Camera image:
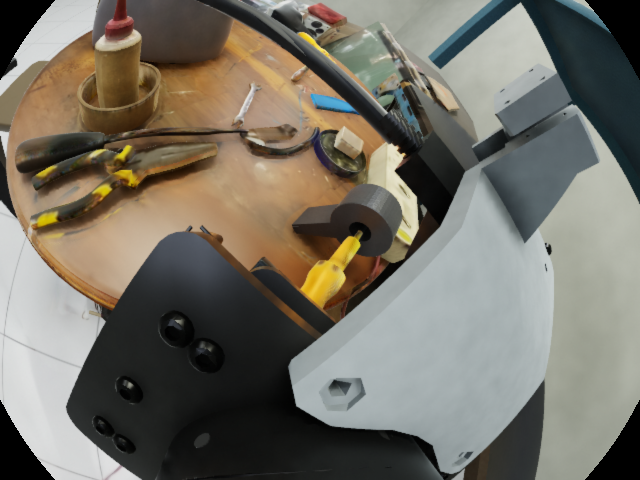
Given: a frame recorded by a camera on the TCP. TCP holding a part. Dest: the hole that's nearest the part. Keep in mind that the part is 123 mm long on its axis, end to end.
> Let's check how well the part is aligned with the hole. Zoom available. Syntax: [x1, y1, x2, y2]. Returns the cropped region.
[310, 190, 410, 290]
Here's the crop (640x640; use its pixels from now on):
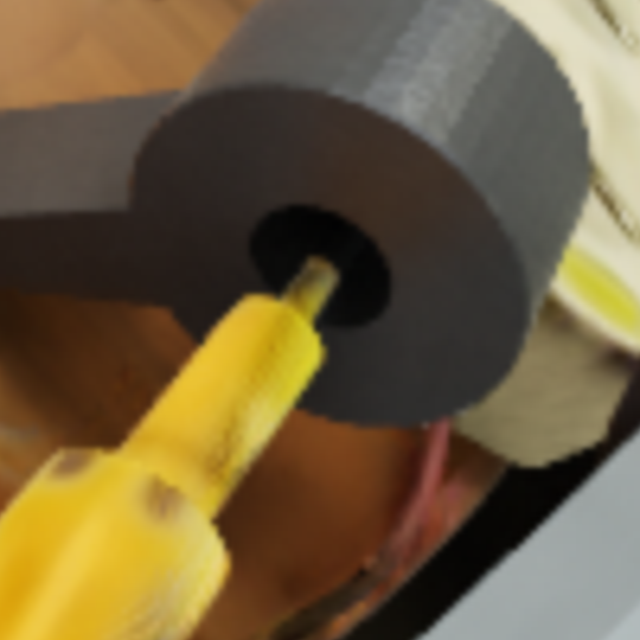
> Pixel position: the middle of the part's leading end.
(321, 273)
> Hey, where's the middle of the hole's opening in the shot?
(319, 268)
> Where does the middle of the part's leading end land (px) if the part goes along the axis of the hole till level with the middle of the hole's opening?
(323, 271)
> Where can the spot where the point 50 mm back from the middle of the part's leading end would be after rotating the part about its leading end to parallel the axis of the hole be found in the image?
(116, 597)
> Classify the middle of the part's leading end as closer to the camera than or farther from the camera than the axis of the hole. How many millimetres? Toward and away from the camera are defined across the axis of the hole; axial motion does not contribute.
farther, 0.1 mm
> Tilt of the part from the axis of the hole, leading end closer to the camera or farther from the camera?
closer
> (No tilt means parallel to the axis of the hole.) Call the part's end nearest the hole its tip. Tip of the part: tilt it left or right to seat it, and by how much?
Left by 3°
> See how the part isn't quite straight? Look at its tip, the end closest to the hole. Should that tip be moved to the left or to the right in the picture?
Left
